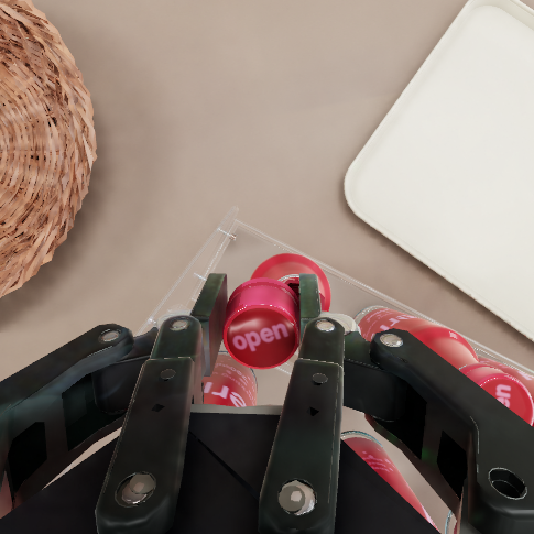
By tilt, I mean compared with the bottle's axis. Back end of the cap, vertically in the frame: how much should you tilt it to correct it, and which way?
26.0°, up

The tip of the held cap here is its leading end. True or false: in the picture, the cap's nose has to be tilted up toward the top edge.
False

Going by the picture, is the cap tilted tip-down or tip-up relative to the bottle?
tip-up

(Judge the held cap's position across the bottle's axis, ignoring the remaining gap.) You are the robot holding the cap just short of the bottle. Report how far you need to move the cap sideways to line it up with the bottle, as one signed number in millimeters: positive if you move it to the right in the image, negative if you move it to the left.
+14.0 mm

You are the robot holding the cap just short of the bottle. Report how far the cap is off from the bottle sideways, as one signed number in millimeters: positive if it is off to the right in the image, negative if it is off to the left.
-14.0 mm

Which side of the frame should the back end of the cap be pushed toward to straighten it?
Right

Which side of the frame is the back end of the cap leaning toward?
Left
